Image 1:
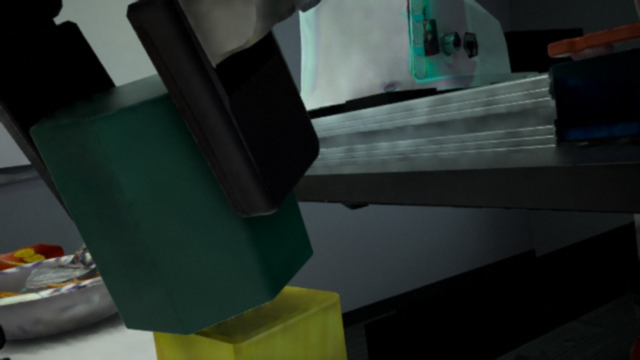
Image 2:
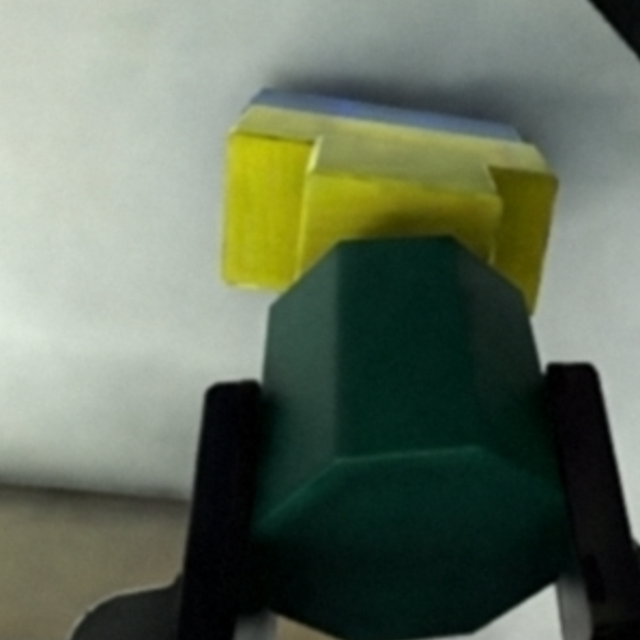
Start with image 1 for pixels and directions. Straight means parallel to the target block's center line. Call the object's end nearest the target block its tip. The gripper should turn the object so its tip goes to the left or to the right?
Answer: So the tip goes to the left.
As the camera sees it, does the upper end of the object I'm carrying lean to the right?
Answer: No
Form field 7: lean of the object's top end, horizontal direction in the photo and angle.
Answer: Left, 11°
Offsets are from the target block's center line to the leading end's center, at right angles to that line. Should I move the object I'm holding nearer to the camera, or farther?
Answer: I should move it farther.
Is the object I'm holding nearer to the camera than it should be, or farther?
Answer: It's nearer than it should be.
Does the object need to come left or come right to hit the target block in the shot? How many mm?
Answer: Right, 4.4 mm
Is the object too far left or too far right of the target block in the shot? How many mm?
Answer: Left, 4.4 mm
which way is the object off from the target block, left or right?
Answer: left
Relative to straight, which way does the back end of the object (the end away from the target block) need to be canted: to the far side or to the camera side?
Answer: Far side
